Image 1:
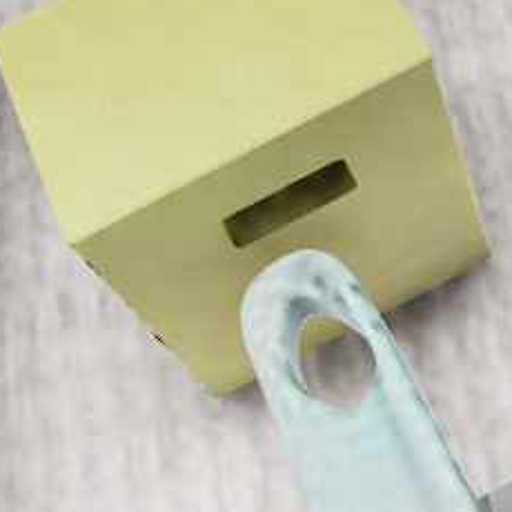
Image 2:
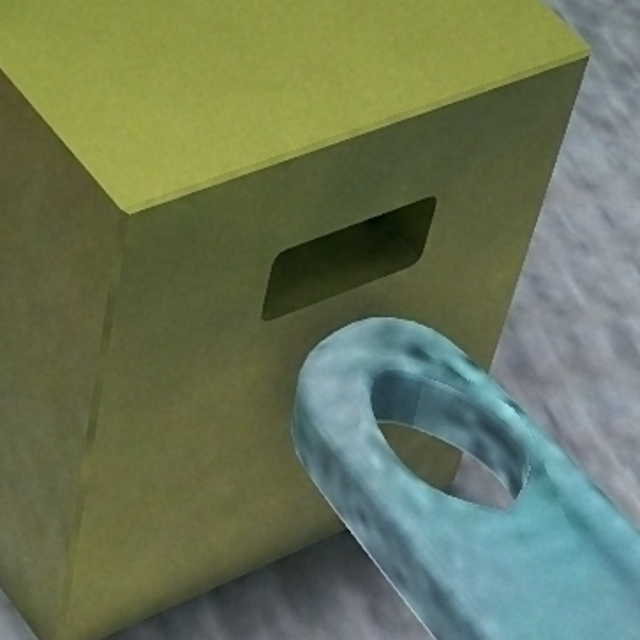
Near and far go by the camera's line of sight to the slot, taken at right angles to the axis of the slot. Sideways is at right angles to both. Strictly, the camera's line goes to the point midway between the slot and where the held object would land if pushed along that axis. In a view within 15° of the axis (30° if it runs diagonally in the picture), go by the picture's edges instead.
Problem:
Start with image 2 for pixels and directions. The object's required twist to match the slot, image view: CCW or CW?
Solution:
CW
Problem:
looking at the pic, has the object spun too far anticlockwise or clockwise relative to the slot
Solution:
anticlockwise
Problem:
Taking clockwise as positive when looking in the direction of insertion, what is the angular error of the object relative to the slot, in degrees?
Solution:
-3°
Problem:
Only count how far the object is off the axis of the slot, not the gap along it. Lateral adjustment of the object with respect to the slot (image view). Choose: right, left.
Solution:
Right
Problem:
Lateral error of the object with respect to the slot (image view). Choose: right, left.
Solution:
Left
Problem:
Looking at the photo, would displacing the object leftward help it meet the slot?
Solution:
No
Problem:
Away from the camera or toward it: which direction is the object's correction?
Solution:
Toward the camera.
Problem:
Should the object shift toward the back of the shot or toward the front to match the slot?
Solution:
Toward the front
